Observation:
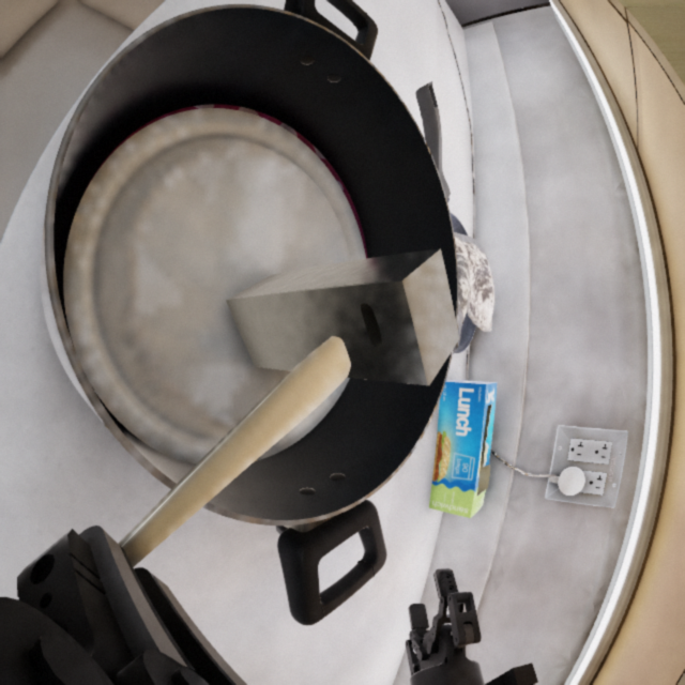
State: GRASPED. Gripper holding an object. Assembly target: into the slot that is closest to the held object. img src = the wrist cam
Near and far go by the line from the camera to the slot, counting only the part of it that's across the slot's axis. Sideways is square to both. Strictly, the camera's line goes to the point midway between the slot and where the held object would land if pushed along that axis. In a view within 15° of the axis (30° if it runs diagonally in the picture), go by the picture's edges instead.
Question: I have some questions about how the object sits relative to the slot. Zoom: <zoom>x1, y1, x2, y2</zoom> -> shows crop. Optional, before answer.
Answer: <zoom>210, 260, 440, 490</zoom>
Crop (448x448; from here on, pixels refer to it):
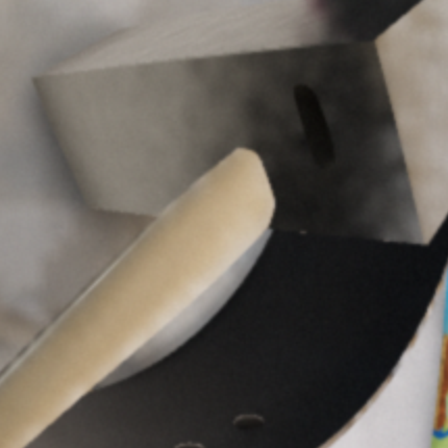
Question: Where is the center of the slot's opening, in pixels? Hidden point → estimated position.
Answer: (315, 128)
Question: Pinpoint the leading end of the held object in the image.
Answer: (263, 179)
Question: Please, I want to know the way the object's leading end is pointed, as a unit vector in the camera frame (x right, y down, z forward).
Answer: [0.55, -0.50, 0.66]
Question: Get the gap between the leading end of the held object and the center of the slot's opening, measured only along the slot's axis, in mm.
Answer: 23.1 mm
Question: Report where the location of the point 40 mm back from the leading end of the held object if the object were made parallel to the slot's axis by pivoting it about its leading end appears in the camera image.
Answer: (84, 343)
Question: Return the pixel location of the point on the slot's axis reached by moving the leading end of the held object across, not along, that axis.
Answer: (245, 193)
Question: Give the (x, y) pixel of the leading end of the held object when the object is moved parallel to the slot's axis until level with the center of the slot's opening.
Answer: (334, 114)
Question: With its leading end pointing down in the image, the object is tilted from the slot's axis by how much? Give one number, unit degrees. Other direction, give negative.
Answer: -1
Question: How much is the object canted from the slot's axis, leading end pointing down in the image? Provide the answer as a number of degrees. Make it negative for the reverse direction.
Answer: -1
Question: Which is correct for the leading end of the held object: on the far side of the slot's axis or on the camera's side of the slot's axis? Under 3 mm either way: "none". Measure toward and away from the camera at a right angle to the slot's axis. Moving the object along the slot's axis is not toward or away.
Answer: camera's side
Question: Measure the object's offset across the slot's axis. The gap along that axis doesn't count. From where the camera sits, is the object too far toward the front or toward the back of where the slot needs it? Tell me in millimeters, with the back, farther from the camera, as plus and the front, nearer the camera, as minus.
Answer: -5.7 mm
